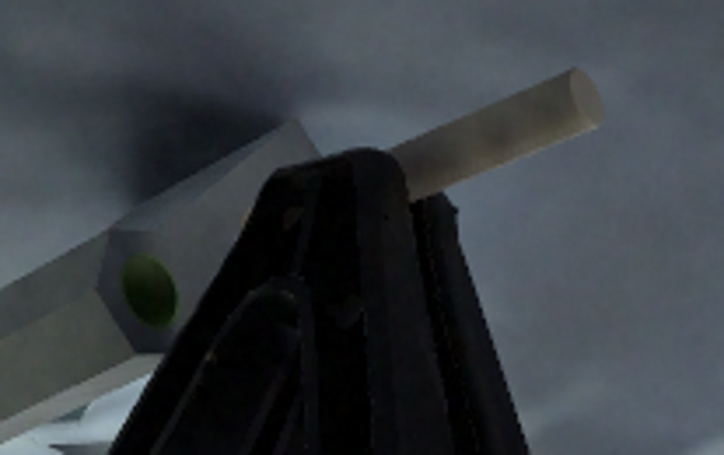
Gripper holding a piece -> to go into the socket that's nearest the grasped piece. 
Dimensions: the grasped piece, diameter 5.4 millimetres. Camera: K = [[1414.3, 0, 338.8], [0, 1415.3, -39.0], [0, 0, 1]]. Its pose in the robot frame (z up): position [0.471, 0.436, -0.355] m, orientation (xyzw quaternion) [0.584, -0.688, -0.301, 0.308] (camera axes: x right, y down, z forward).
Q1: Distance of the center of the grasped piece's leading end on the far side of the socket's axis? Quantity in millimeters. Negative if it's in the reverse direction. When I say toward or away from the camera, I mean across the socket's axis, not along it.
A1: 3

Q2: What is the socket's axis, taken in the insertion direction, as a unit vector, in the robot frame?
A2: [-0.57, 0.82, 0.00]

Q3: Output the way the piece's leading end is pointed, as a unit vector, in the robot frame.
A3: [-0.54, 0.84, -0.05]

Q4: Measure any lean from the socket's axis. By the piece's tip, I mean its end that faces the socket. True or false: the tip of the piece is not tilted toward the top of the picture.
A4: False

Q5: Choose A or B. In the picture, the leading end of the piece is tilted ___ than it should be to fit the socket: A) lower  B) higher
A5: B

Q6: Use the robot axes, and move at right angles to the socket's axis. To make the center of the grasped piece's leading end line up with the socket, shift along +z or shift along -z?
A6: +z

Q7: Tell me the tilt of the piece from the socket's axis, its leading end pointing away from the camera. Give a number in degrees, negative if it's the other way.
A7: 0
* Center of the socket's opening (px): (150, 291)
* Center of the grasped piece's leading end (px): (258, 235)
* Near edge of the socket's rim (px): (128, 302)
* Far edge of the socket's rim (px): (172, 280)
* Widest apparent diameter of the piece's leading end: 55 px
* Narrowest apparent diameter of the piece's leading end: 33 px
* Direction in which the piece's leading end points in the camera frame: [-0.77, 0.41, 0.49]
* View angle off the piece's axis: 53°
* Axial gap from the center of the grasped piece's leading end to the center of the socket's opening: 13 mm
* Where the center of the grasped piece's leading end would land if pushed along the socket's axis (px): (169, 280)
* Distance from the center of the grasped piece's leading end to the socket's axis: 3 mm
